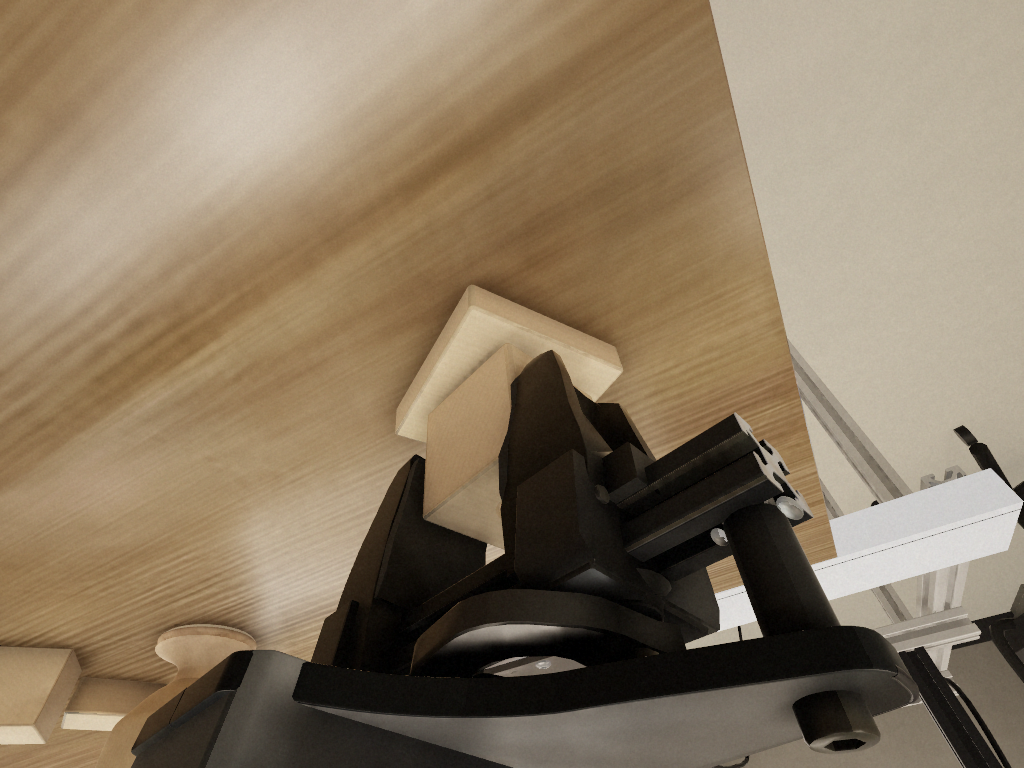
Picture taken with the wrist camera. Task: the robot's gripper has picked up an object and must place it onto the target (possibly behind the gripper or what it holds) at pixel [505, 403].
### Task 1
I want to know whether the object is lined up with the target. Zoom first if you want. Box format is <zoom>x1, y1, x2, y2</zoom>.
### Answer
<zoom>330, 170, 760, 600</zoom>
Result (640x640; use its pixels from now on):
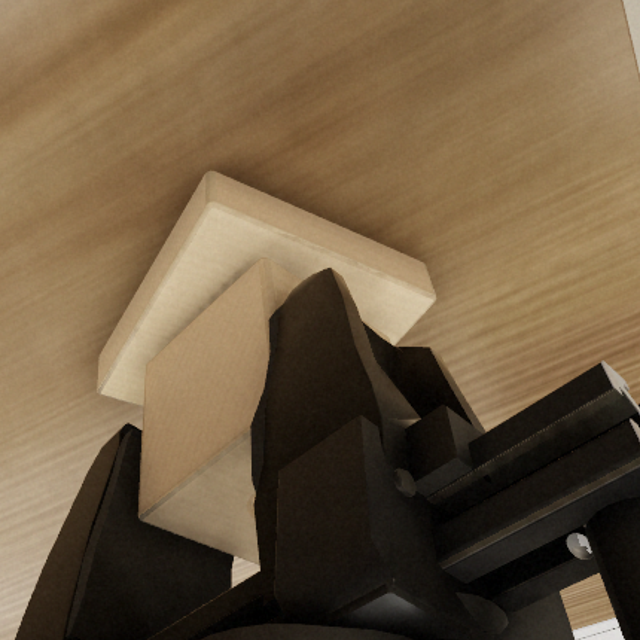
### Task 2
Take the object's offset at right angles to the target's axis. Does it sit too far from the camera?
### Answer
No.
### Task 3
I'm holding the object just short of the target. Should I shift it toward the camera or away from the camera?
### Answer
I should shift it away from the camera.
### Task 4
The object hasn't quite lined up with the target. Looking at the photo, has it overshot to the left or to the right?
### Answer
It has overshot to the right.
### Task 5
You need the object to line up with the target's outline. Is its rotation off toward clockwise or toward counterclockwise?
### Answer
It's off toward clockwise.
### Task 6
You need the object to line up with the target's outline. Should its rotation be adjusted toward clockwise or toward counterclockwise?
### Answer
It should be adjusted toward counterclockwise.
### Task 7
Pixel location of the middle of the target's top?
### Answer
(261, 348)
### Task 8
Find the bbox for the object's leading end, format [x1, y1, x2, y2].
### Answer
[142, 253, 392, 430]
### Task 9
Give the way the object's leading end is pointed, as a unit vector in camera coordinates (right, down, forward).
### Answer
[-0.09, -0.68, 0.73]
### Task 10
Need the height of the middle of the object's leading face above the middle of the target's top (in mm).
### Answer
3.1 mm
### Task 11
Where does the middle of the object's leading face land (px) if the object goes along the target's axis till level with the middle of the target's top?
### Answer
(266, 339)
